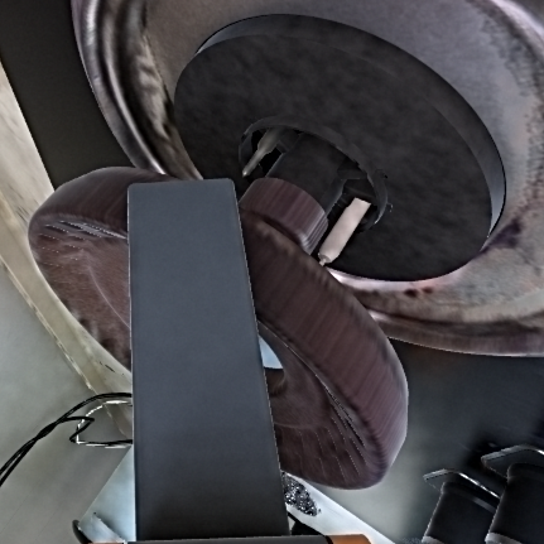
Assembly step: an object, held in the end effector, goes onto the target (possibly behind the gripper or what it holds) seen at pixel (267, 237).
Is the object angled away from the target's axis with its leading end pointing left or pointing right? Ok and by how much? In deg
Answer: right, 1 degree
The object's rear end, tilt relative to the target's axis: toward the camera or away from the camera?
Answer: toward
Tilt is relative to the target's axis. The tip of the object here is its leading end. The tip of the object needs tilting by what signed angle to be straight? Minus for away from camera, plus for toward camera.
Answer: +4°
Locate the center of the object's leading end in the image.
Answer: (216, 310)
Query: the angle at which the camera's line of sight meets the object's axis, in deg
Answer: 68 degrees
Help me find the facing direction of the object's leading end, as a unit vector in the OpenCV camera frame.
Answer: [0.60, -0.71, 0.37]
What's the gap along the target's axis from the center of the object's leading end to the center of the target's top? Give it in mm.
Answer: 30 mm
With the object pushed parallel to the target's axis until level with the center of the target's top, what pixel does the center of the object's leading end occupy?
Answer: (267, 237)
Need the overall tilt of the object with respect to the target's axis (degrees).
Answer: 4 degrees
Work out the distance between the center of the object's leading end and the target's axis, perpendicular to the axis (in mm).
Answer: 0 mm
